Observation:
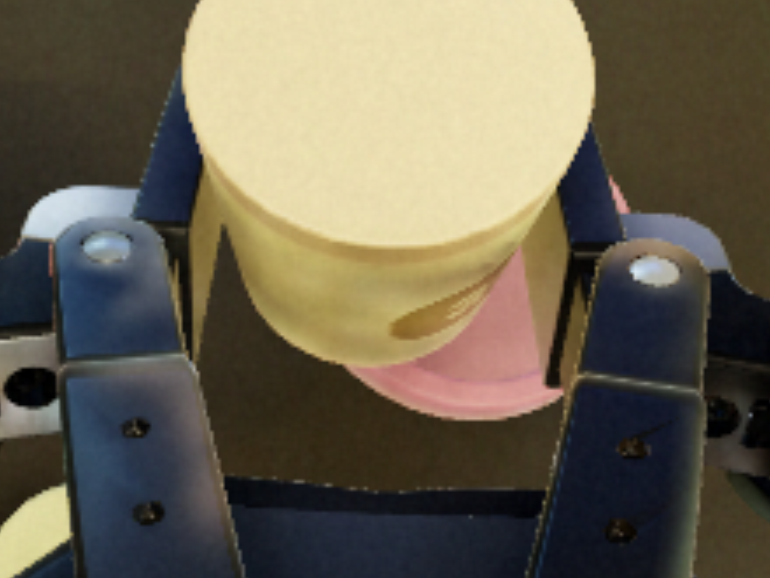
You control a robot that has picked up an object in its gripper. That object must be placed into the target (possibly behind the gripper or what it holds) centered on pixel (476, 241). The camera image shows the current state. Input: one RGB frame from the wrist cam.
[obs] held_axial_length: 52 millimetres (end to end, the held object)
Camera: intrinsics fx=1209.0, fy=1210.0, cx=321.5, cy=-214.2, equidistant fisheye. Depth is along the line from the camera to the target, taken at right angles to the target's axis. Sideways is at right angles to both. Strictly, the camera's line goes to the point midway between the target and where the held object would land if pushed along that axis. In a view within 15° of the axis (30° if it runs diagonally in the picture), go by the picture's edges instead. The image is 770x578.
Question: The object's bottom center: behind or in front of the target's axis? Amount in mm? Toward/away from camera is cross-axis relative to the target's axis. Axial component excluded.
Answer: in front, 11.9 mm

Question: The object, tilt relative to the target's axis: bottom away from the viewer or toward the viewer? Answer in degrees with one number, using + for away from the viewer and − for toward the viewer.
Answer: +3.7

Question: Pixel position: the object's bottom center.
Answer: (367, 248)

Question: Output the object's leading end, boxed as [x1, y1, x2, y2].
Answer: [239, 139, 495, 367]

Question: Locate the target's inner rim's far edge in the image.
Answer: (531, 132)

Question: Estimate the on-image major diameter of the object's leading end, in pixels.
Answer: 256 px

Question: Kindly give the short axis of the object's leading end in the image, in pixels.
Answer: 228 px

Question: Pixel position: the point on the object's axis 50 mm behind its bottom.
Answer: (389, 68)

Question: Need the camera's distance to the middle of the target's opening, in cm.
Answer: 19.0 cm

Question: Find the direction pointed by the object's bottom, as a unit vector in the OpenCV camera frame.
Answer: [-0.02, 0.72, 0.70]

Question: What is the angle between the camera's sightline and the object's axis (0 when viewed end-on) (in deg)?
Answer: 24.1°

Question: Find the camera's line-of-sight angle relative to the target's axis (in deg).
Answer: 28.9°

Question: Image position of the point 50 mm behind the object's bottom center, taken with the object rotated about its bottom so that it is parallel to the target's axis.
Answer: (447, 70)

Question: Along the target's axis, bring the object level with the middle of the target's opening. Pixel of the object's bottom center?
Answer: (362, 260)
